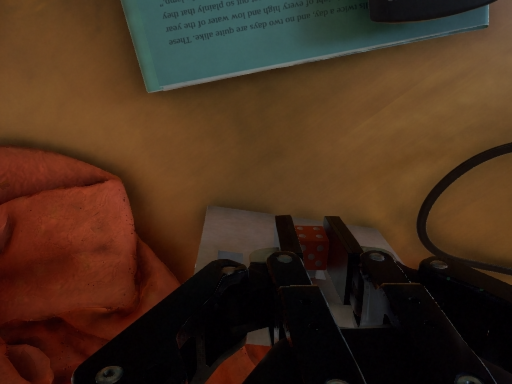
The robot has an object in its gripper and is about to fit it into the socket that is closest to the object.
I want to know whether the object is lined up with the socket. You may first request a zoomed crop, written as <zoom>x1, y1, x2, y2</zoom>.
<zoom>250, 200, 350, 300</zoom>
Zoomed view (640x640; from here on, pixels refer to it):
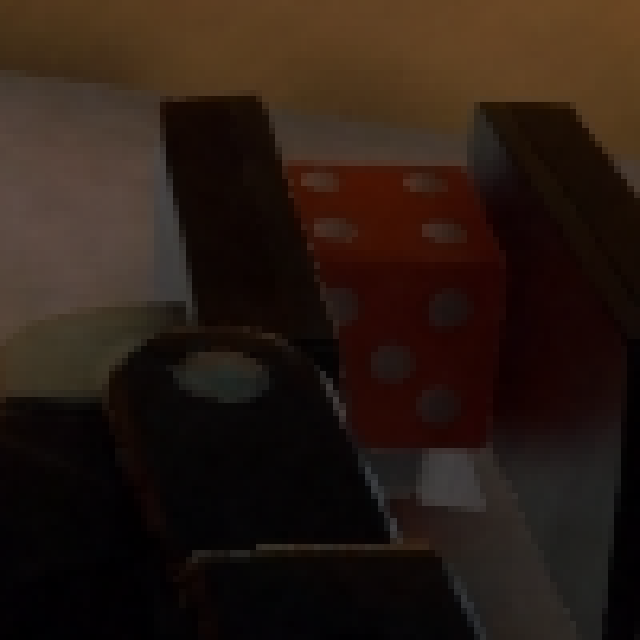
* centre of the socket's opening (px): (353, 433)
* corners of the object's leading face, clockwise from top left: (248, 341), (449, 345), (488, 456), (270, 451)
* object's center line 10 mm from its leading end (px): (376, 269)
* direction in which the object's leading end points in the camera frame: [-0.04, 0.94, 0.35]
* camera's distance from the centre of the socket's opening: 17.9 cm
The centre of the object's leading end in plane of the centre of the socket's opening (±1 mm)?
no
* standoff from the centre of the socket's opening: 4.0 mm
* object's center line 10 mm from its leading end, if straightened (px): (394, 269)
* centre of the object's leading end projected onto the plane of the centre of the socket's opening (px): (352, 445)
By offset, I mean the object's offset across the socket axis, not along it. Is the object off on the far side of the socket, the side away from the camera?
No
